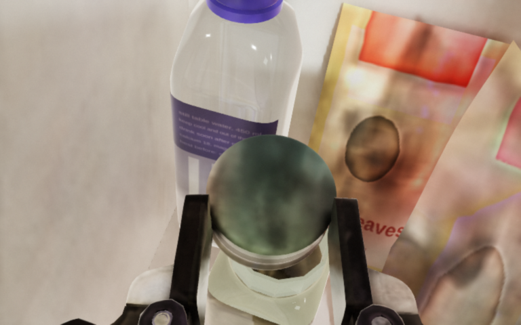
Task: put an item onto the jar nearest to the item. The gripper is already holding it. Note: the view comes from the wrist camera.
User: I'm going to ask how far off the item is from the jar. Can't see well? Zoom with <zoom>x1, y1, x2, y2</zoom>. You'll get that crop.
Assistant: <zoom>140, 75, 390, 325</zoom>
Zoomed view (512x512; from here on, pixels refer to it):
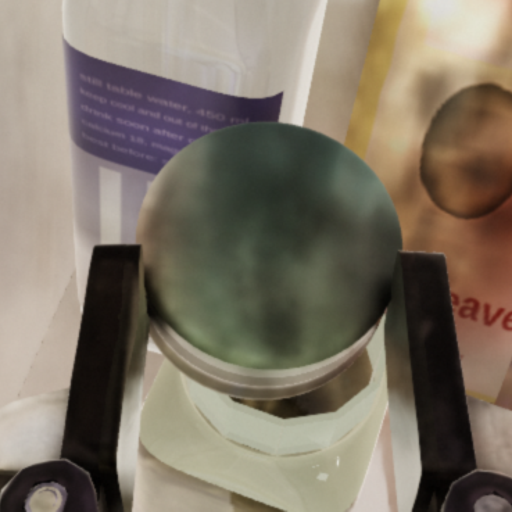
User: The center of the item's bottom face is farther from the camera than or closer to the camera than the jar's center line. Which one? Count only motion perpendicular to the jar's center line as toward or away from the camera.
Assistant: Farther
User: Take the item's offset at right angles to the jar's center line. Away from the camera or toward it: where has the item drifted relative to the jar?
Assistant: Away from it
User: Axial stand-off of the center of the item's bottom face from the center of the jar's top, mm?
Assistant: 14.9 mm
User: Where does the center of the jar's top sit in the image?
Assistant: (288, 328)
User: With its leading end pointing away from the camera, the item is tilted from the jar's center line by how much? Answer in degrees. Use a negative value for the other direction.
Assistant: 11
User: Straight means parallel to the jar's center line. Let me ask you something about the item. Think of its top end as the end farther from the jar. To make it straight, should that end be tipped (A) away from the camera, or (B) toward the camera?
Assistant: A
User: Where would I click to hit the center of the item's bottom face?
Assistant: (261, 273)
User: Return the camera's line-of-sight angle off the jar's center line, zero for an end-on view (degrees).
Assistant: 31°
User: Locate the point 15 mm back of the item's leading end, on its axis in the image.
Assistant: (268, 238)
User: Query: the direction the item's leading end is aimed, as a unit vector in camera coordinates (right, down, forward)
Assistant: [-0.06, 0.47, 0.88]
